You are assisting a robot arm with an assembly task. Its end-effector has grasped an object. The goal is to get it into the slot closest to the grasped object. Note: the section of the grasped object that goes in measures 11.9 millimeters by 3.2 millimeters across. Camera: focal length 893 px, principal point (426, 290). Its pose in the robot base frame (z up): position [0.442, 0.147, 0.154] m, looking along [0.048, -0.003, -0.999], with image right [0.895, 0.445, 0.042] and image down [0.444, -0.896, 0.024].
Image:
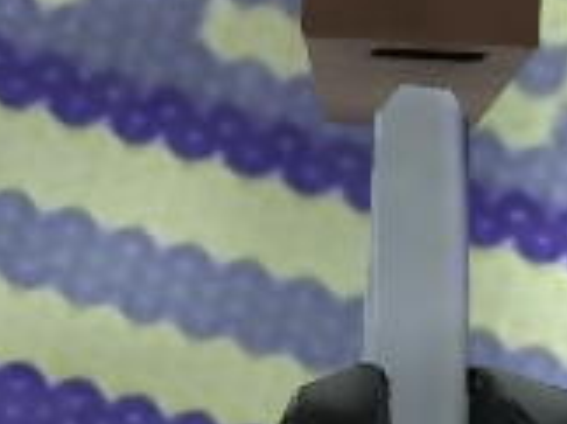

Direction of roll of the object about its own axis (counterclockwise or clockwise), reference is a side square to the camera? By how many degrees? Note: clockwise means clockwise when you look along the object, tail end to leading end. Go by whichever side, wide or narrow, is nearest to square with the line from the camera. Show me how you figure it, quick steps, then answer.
Across its leading end, its midline runs from (391, 85) to (456, 93)
Square to the camera, that would run from (390, 88) to (457, 90)
So it's rolled about 15° clockwise
=> clockwise, 15°
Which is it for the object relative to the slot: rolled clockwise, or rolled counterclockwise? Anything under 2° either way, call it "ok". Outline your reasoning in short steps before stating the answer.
Across its leading end, its midline runs from (391, 85) to (456, 93)
Matched to the slot, that would run from (390, 87) to (457, 90)
So it's rolled about 12° clockwise
=> clockwise
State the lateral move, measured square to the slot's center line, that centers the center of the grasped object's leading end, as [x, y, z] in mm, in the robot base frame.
[0.3, 0.1, 3.4]
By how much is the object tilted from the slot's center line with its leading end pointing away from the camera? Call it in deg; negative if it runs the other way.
7
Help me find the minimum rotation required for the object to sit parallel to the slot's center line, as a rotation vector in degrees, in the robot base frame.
[6, 3, 0]
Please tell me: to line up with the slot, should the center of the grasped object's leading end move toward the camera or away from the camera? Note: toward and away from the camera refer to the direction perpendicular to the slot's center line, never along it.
toward
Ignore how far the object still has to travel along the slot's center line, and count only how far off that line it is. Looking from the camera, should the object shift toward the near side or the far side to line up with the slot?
Near side
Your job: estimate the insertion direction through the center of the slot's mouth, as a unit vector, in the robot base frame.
[-0.42, 0.91, 0.00]
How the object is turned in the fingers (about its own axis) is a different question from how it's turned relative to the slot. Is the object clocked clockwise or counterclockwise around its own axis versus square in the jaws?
clockwise
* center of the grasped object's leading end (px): (423, 89)
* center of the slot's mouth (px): (428, 55)
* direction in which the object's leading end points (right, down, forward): [0.03, -1.00, 0.09]
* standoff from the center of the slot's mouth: 3.1 mm
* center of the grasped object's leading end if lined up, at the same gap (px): (427, 83)
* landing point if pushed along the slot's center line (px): (424, 62)
